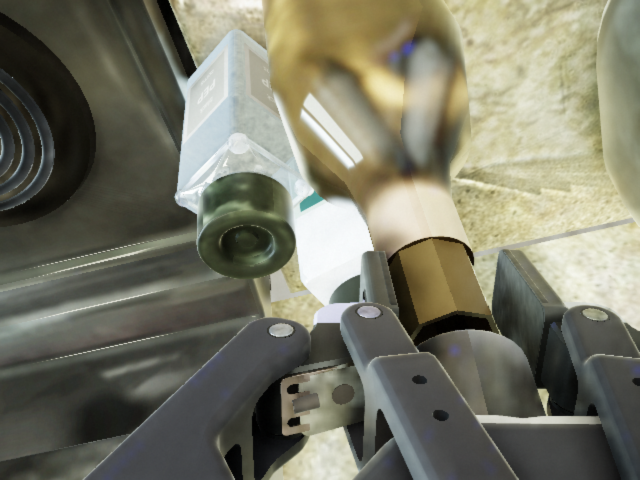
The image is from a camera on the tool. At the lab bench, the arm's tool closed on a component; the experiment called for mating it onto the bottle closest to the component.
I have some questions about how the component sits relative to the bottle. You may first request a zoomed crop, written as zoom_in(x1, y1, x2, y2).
zoom_in(310, 220, 530, 440)
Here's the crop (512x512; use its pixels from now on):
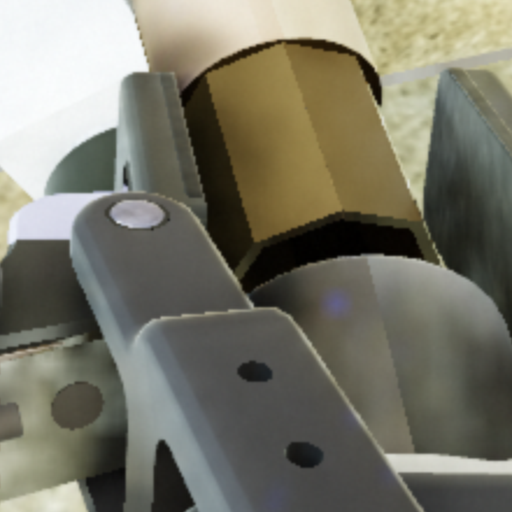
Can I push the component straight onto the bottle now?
No. Tilt the component's rear end 5° right and 7° to the far side, pivoting on its leading end. Move the component 3.9 mm to the far side. Then guide it straight on.
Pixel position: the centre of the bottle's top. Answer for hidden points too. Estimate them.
[330, 282]
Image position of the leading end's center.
[351, 348]
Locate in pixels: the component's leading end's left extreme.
[207, 378]
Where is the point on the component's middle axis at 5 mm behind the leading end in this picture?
[360, 388]
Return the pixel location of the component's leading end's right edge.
[502, 316]
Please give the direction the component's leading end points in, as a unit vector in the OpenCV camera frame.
[0.01, -0.63, 0.77]
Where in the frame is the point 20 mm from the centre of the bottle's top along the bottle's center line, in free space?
[383, 445]
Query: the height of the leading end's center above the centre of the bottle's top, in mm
10.8 mm
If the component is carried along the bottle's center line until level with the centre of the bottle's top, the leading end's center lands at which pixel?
[323, 264]
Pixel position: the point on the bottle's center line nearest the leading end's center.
[357, 366]
